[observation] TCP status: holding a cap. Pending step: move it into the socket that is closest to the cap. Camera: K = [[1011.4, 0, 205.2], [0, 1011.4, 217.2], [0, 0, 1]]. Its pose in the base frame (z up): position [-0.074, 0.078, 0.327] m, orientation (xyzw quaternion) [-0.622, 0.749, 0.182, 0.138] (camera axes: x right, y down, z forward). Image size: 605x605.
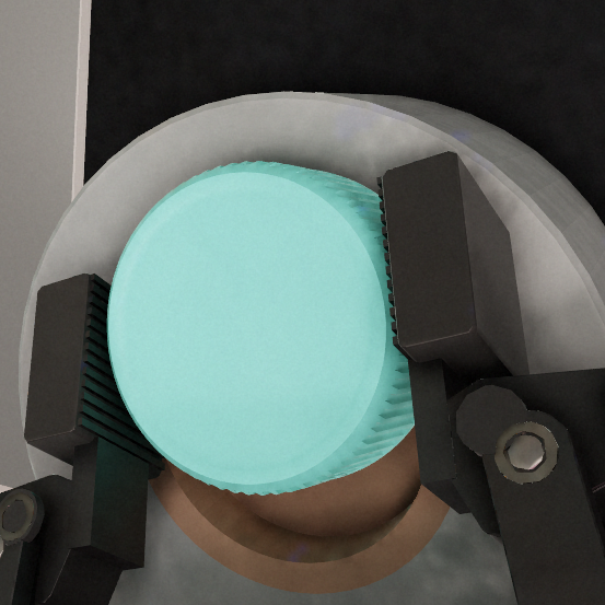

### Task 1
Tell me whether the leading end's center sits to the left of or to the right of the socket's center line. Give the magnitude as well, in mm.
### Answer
Right, 3.4 mm

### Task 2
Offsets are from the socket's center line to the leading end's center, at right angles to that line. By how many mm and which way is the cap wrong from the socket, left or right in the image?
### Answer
3.4 mm right

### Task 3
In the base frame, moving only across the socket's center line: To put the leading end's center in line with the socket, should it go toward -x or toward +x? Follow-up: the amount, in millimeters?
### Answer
-x, 12.2 mm

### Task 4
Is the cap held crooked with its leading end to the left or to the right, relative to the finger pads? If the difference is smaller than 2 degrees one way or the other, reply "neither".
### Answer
neither

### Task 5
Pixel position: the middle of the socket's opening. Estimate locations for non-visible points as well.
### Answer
[283, 420]

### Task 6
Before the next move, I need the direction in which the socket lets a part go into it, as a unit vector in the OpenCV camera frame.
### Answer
[0.43, -0.10, 0.90]

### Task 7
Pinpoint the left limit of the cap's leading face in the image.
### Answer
[162, 309]

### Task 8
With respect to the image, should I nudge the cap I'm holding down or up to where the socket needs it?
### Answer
down

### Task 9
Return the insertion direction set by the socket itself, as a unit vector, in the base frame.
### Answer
[0.00, 0.00, -1.00]

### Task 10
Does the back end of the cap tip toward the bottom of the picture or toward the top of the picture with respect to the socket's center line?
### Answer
Up

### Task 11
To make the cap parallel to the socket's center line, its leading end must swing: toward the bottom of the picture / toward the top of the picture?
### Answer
Up

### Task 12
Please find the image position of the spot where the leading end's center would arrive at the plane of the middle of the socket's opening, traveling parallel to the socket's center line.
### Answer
[311, 313]

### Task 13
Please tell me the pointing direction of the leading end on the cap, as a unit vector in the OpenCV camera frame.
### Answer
[0.48, 0.07, 0.87]

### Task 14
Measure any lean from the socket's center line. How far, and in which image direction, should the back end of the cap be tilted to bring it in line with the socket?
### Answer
4° to the right

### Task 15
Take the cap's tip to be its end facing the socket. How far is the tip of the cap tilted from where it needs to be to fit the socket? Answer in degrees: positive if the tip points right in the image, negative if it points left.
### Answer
+4°

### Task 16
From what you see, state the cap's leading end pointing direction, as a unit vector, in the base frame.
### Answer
[-0.18, -0.02, -0.98]

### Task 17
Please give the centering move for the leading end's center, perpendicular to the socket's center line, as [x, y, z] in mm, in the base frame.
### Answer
[-12.2, 6.1, 0.0]

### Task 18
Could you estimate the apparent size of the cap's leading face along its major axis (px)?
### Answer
311 px

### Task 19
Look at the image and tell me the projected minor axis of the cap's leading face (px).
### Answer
283 px

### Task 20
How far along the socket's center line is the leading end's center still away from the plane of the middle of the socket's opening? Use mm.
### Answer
5.9 mm

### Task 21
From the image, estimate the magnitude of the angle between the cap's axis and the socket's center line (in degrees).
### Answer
10 degrees
